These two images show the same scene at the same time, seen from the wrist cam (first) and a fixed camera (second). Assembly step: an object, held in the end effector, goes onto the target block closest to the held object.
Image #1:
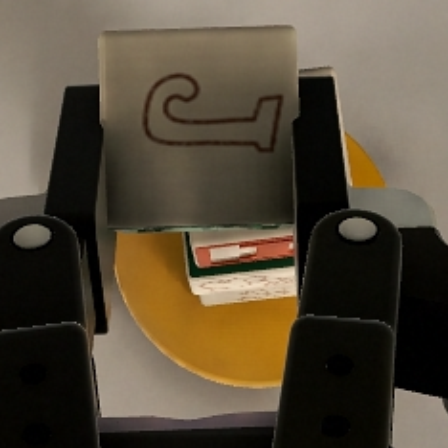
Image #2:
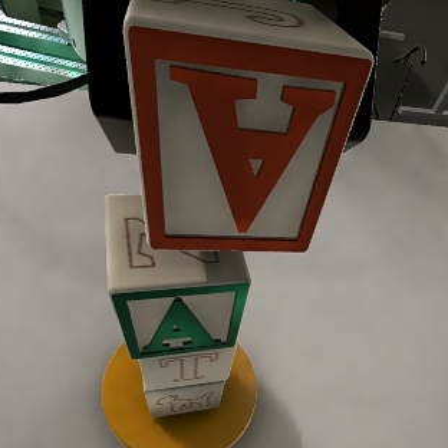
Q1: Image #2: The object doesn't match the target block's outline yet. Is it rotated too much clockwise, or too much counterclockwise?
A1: It's rotated too much clockwise.
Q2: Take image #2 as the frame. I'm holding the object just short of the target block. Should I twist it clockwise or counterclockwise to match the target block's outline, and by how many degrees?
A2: Counterclockwise, 6 degrees.
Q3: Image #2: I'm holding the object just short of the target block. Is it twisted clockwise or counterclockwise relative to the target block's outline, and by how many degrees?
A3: Clockwise, 6 degrees.
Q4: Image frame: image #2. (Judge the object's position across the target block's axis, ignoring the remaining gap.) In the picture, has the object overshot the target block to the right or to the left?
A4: It has overshot to the right.
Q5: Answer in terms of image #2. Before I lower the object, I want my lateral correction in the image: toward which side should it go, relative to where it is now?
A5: The left.
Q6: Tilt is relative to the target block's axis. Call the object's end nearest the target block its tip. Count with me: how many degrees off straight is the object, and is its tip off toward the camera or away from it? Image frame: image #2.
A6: 7 degrees, toward the camera.
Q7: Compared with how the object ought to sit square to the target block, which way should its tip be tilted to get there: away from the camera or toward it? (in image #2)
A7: Away from the camera
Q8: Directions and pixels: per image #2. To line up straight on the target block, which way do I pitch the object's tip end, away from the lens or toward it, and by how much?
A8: Away from the lens, 7°
